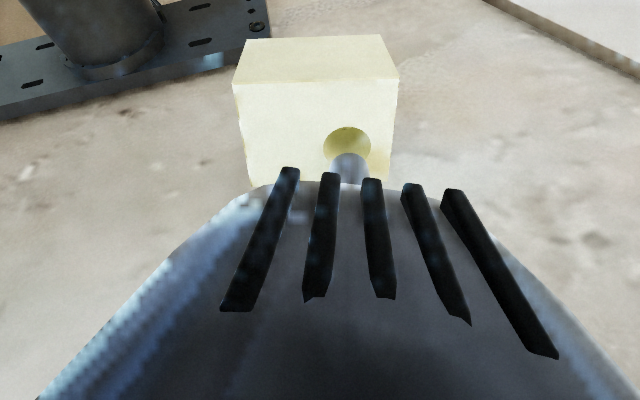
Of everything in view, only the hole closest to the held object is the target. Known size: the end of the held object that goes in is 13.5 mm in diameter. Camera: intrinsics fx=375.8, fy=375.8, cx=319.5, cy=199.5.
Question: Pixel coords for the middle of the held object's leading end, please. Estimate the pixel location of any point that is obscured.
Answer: (348, 170)

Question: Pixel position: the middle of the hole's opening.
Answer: (346, 148)

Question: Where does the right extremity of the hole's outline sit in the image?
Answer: (371, 144)

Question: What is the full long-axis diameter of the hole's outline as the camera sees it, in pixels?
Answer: 49 px

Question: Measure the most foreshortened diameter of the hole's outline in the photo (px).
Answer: 41 px

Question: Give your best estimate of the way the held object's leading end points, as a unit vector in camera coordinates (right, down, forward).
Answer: [0.08, -0.45, 0.89]

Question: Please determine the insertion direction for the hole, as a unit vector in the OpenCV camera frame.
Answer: [-0.03, -0.65, 0.76]

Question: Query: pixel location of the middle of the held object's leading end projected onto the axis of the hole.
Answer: (349, 165)

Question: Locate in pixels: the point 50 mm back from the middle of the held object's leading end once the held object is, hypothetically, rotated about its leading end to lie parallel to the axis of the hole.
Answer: (371, 319)

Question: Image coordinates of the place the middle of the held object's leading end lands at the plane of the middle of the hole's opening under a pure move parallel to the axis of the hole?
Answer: (346, 152)

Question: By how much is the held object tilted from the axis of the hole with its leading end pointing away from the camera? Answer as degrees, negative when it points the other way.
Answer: +14

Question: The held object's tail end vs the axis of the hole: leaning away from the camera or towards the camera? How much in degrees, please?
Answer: towards, 14°

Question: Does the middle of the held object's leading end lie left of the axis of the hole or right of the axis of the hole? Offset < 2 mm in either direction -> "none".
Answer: none

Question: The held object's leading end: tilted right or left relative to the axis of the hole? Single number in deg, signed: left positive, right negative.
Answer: -4

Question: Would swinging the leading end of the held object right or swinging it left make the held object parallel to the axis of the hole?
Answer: left

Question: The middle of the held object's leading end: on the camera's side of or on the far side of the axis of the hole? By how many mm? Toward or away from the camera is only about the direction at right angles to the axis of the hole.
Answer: far side, 1.5 mm

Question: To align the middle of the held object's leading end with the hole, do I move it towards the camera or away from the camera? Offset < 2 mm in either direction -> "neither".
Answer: neither

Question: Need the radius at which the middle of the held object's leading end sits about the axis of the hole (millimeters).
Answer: 1.6 mm
